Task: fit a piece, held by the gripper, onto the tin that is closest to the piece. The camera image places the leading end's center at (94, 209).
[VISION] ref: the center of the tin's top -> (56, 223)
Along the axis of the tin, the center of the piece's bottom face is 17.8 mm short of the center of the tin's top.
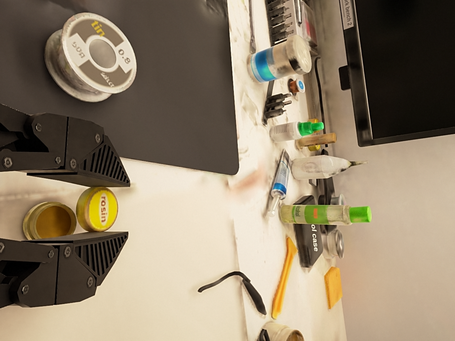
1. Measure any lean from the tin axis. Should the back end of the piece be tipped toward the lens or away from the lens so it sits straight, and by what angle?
Toward the lens, 17°
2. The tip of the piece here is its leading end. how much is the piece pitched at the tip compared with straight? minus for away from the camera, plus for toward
+17°
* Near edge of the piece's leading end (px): (75, 209)
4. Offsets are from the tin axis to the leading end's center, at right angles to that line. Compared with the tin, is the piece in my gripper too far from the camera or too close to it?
It's too far from the camera.
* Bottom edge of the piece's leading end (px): (93, 232)
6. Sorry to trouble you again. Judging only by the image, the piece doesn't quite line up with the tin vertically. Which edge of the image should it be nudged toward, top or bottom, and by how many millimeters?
Bottom, 9.0 mm
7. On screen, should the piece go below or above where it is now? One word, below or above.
below
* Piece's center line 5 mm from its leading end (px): (100, 209)
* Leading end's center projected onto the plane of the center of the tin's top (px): (81, 210)
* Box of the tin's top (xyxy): [33, 203, 77, 244]
